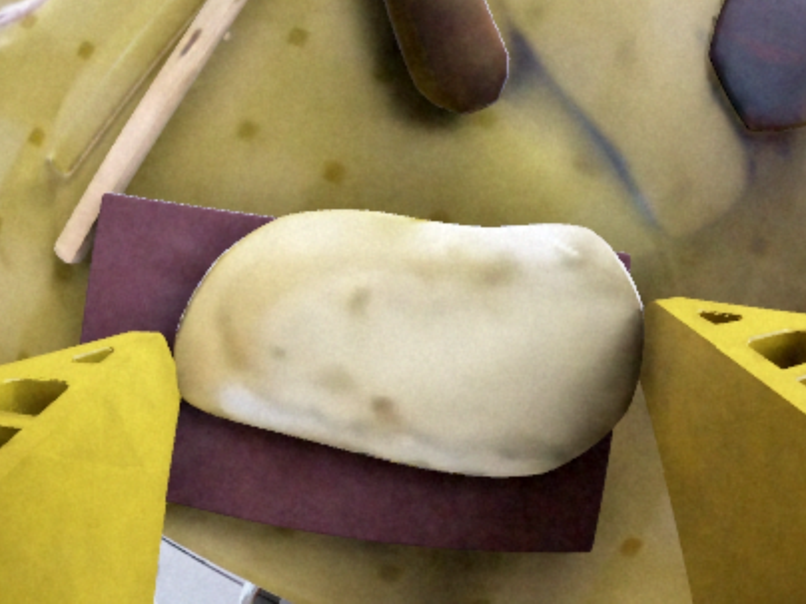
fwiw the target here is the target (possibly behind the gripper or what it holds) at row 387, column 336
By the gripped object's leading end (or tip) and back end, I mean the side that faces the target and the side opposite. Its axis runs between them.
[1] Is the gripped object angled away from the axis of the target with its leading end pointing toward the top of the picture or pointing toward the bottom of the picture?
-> Up
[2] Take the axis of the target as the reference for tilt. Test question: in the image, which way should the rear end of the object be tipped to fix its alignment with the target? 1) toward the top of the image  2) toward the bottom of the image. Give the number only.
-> 1
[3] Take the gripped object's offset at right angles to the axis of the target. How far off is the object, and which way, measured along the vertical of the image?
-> 8.0 mm toward the top
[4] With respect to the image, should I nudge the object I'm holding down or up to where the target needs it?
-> down
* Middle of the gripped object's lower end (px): [408, 345]
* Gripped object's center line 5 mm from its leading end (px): [409, 352]
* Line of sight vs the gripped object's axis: 12.7°
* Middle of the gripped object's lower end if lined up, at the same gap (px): [332, 393]
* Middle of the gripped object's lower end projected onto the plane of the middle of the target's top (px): [408, 342]
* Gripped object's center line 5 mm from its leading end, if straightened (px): [408, 348]
